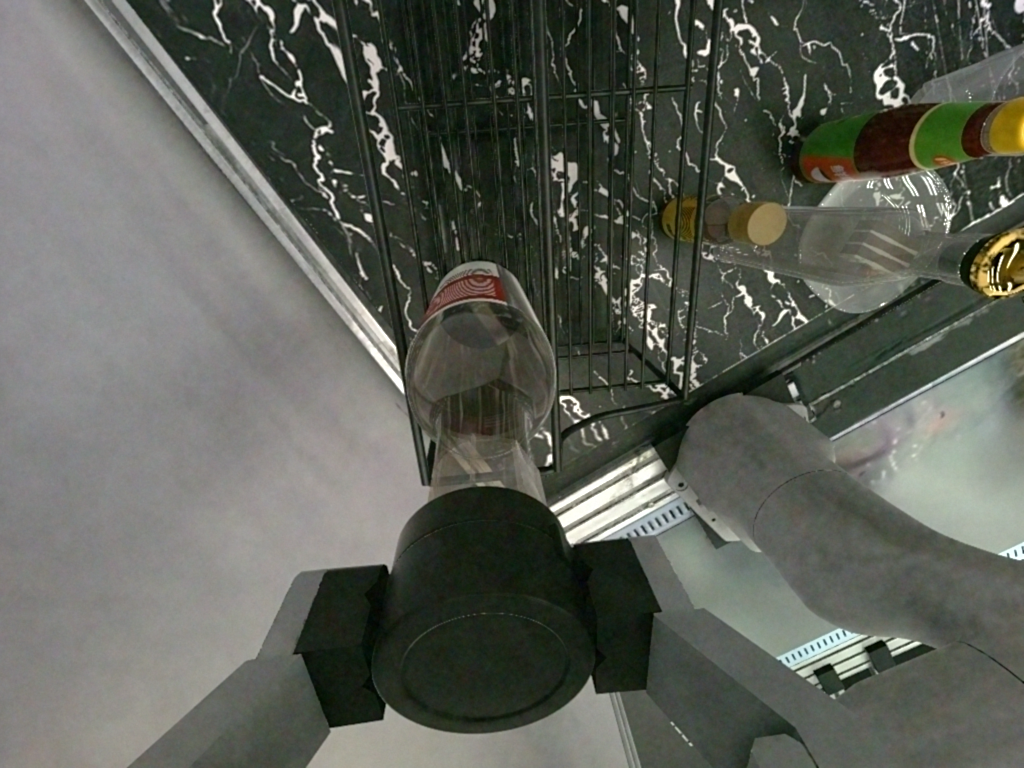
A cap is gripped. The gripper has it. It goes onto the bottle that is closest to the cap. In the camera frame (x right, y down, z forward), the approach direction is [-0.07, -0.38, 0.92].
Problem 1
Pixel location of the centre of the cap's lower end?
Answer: (482, 552)
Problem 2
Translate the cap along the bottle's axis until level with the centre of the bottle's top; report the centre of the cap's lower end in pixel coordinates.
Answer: (482, 516)
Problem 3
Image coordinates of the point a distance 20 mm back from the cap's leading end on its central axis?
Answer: (485, 652)
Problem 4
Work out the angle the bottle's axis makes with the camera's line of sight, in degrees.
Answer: 41 deg
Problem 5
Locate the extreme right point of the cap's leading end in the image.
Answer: (566, 548)
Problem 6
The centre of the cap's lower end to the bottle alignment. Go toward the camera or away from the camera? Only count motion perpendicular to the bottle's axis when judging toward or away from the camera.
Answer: away
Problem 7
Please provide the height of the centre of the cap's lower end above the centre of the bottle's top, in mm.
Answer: 10.8 mm
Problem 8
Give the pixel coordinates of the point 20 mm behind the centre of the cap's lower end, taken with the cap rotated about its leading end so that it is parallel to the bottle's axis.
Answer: (484, 648)
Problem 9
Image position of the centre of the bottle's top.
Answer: (485, 532)
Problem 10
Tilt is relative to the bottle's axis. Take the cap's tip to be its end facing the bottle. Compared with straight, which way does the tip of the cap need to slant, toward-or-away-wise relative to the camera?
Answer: Away from the camera
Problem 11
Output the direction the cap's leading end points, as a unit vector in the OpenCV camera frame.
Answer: [-0.08, -0.42, 0.90]
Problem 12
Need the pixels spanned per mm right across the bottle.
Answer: 4.5
